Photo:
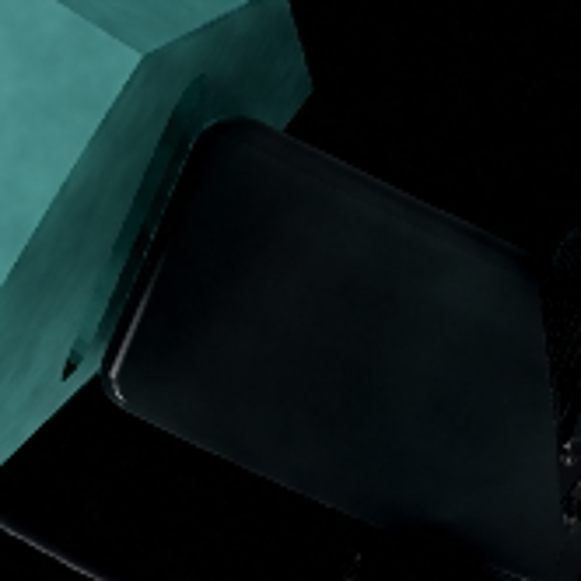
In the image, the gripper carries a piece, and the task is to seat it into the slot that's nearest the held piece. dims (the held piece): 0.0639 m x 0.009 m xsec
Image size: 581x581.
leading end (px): (144, 256)
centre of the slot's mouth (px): (126, 240)
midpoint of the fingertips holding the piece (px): (515, 397)
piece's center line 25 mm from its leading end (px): (276, 320)
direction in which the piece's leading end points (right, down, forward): [-0.89, -0.44, -0.09]
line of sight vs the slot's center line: 76°
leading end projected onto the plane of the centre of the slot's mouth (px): (133, 248)
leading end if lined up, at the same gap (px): (138, 248)
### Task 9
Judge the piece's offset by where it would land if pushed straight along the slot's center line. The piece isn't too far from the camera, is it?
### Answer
Yes, it is.
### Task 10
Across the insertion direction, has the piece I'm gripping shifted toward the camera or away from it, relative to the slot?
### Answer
It has shifted away from the camera.
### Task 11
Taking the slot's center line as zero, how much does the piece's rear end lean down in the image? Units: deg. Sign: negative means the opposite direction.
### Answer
-7
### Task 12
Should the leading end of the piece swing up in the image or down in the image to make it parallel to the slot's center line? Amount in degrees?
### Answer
7° up
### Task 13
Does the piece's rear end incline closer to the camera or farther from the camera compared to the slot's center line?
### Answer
farther
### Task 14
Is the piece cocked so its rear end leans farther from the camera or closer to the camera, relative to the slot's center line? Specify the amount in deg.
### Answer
7° farther
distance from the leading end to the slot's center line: 8 mm
